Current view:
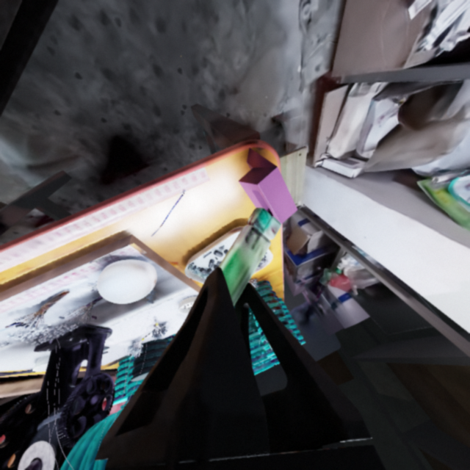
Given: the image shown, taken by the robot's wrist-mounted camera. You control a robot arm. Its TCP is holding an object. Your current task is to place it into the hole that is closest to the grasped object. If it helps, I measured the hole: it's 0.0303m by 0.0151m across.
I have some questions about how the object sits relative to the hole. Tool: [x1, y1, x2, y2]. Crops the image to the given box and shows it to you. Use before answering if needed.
[170, 160, 320, 310]
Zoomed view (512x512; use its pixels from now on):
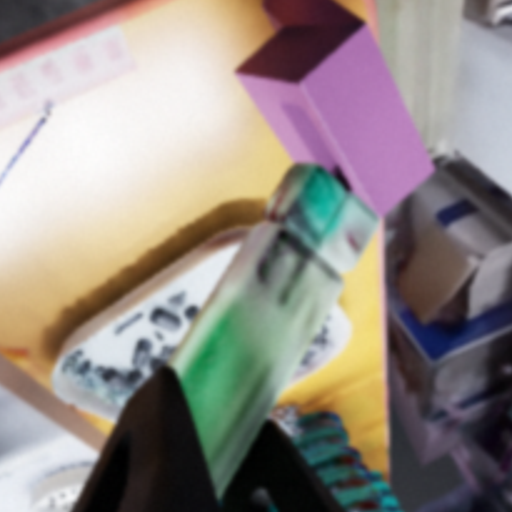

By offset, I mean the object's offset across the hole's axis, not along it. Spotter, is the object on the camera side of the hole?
Yes

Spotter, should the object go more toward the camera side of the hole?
No

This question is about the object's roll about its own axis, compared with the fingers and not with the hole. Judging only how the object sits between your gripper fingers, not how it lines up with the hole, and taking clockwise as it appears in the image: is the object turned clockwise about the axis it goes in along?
Yes

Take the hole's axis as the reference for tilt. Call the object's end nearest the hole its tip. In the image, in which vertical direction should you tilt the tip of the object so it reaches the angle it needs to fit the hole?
Down

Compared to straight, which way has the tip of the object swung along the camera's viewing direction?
Away from the camera

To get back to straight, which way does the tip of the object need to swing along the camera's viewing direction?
Toward the camera
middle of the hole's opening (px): (317, 148)
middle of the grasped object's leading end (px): (342, 188)
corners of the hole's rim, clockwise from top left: (276, 99), (303, 106), (357, 196), (328, 182)
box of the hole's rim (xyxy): [276, 99, 357, 196]
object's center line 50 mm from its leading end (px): (232, 368)
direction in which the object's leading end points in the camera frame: [0.53, -0.84, 0.10]
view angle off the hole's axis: 74°
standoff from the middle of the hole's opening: 5.5 mm
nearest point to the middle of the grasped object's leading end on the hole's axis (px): (302, 162)
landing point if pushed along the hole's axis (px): (359, 173)
